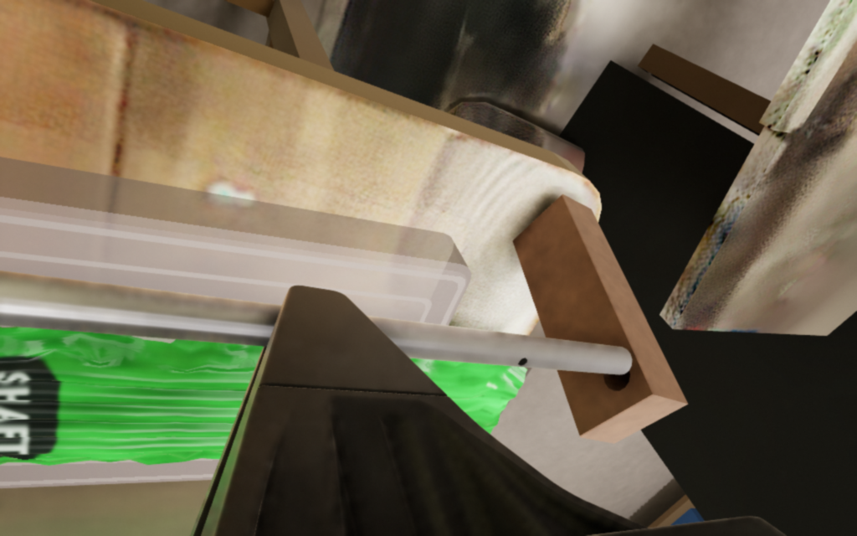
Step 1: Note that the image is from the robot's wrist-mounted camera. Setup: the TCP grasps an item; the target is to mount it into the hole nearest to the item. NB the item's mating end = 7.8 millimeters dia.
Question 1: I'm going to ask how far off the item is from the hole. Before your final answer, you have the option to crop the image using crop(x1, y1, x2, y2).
crop(550, 310, 690, 450)
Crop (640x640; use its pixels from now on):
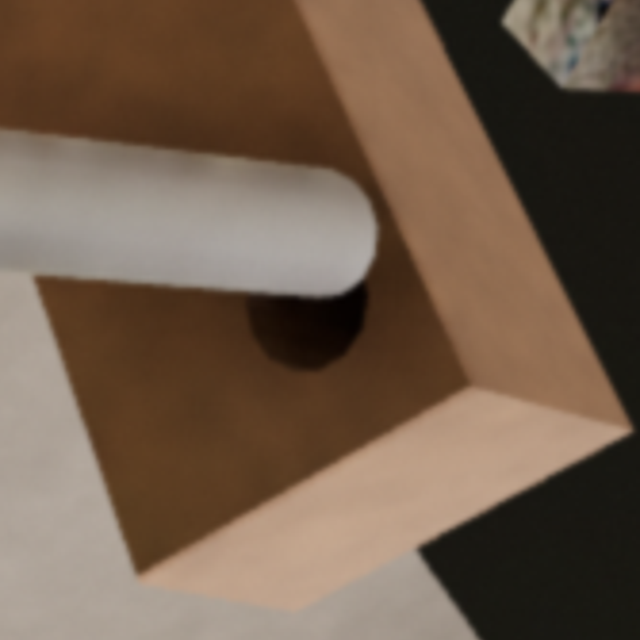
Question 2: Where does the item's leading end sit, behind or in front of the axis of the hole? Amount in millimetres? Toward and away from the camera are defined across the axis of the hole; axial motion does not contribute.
in front, 6 mm
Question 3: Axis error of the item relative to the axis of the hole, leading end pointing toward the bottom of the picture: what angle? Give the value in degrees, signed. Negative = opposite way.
-7.4
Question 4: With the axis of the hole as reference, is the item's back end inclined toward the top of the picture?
no
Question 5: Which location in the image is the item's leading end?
[333, 234]
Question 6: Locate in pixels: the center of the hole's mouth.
[305, 300]
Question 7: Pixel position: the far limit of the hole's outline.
[249, 282]
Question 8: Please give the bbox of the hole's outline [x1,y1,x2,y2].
[247, 230, 367, 370]
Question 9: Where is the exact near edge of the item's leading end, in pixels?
[386, 249]
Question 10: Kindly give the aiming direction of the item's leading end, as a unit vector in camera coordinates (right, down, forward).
[0.83, 0.16, 0.54]
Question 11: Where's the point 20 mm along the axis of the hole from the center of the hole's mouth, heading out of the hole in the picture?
[100, 241]
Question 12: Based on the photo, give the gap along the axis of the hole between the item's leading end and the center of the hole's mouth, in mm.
7 mm
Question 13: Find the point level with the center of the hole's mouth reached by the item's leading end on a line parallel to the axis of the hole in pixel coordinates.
[403, 256]
